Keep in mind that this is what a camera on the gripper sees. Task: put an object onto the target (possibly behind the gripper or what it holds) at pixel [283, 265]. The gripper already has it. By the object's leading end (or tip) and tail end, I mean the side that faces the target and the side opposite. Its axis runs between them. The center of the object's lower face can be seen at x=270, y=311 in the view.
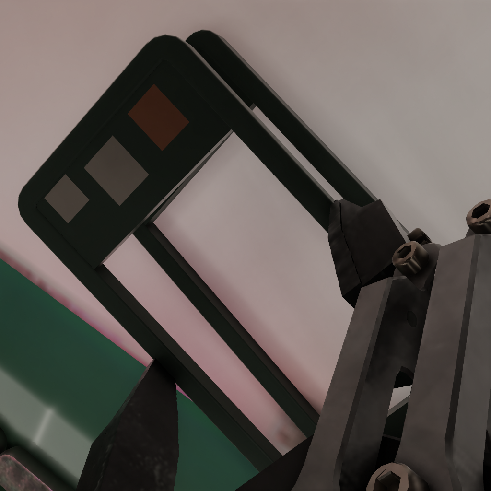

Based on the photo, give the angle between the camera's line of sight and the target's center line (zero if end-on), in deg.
20°
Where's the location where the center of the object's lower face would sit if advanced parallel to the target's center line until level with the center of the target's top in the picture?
x=290, y=295
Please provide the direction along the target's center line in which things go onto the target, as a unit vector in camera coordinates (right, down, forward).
[0.36, -0.14, 0.92]
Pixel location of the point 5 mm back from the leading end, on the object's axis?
x=267, y=317
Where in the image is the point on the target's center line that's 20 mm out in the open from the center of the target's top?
x=264, y=277
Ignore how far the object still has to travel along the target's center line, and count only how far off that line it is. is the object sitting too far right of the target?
yes
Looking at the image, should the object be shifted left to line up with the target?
Yes
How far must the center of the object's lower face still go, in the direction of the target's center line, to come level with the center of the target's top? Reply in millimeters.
22.2 mm
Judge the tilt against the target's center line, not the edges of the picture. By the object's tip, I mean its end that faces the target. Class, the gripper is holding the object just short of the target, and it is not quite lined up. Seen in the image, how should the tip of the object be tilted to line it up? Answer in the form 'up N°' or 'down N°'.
down 3°
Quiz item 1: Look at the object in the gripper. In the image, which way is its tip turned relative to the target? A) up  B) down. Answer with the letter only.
A
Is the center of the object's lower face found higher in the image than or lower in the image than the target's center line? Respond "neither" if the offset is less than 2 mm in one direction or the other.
lower
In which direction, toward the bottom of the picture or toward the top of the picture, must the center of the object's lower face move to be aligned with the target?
up
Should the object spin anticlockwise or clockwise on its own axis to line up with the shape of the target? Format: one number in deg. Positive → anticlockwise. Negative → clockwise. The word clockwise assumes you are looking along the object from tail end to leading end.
2
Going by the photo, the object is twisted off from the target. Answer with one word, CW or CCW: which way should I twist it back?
CCW
